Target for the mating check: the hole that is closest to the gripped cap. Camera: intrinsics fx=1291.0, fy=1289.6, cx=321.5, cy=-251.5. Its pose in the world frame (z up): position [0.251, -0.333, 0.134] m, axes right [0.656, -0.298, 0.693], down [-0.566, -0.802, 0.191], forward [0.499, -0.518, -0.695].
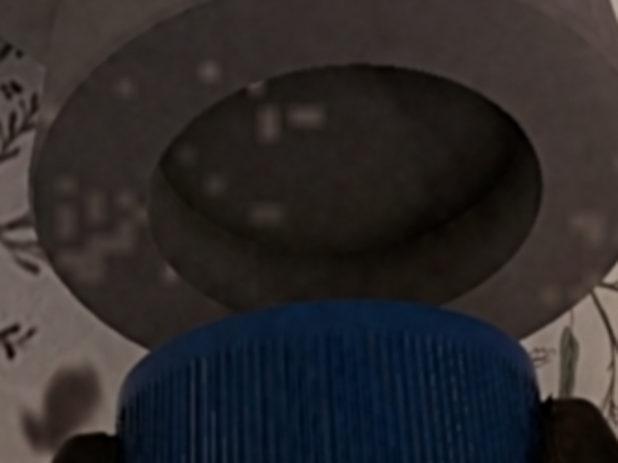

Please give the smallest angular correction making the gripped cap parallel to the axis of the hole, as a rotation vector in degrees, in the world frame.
[-7, 3, -6]

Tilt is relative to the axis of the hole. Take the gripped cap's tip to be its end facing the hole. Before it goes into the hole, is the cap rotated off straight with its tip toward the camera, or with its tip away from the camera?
It's rotated with its tip toward the camera.

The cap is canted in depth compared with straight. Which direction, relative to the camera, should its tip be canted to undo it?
Away from the camera

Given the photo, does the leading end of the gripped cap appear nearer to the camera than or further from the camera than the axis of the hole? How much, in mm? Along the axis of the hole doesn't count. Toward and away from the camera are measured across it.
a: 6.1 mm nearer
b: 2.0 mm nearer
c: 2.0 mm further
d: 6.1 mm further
c

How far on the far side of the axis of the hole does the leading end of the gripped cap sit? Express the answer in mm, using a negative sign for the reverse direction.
2.0

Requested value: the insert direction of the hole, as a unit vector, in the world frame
[0.69, 0.00, -0.73]

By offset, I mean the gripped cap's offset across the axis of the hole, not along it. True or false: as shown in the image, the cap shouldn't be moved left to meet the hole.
True

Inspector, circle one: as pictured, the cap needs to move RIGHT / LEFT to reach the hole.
Right

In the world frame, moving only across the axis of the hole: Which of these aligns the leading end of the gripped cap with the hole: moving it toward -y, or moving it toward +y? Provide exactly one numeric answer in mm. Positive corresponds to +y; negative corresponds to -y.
1.3

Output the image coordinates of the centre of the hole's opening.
(346, 206)

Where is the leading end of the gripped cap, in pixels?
(327, 396)

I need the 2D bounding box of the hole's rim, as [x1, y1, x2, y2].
[147, 64, 542, 327]

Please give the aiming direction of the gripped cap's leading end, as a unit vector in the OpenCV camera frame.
[-0.06, -0.66, 0.75]

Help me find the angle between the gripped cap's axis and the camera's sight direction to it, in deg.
68.4

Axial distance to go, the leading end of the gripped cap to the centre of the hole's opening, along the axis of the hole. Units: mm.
14.8 mm

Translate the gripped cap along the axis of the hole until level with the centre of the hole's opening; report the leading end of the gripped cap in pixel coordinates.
(317, 224)
